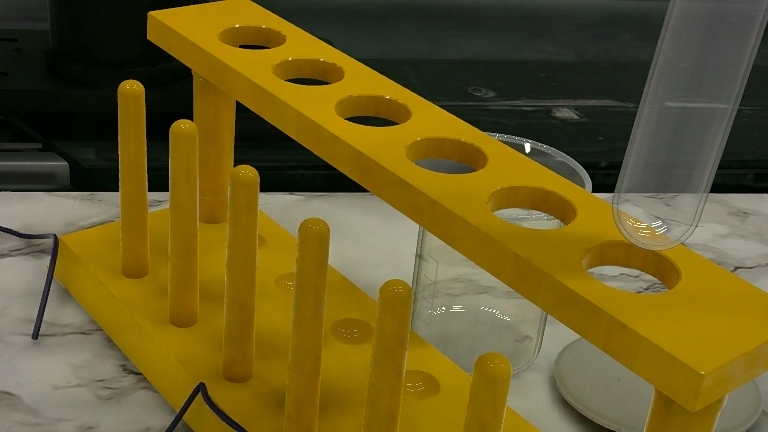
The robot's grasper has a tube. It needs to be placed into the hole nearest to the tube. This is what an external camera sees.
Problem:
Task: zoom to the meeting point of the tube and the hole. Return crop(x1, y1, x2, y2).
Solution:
crop(418, 0, 768, 350)
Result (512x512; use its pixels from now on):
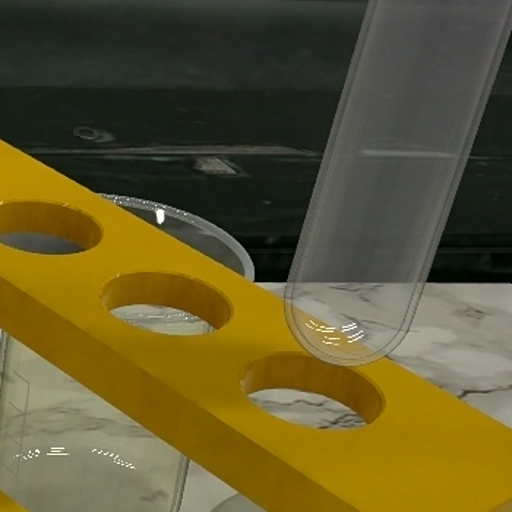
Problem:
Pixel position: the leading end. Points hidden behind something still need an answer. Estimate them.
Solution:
[331, 357]
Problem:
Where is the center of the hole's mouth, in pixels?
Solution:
[311, 389]
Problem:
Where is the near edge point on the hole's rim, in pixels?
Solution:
[302, 424]
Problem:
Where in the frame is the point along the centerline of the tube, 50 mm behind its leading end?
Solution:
[427, 52]
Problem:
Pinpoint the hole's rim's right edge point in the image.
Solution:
[383, 406]
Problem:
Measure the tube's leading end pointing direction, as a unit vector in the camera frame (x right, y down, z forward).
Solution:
[-0.16, 0.87, 0.47]
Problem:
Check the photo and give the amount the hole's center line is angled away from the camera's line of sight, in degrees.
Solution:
60.4 deg
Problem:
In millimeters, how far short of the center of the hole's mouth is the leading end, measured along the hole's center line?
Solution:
4.7 mm
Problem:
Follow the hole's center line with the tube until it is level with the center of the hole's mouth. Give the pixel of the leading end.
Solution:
[325, 382]
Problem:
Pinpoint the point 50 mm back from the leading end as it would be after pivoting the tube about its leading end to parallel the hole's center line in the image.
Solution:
[405, 51]
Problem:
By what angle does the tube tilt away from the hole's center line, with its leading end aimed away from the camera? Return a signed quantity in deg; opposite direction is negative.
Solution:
-1.9
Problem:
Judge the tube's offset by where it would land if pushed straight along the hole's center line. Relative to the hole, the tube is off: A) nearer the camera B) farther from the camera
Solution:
B
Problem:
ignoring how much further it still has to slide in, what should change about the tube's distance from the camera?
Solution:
make it closer
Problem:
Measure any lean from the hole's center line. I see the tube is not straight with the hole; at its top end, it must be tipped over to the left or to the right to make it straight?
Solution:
It must be tipped to the left.
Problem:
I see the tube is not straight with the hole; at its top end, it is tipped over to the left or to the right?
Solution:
It is tipped to the right.
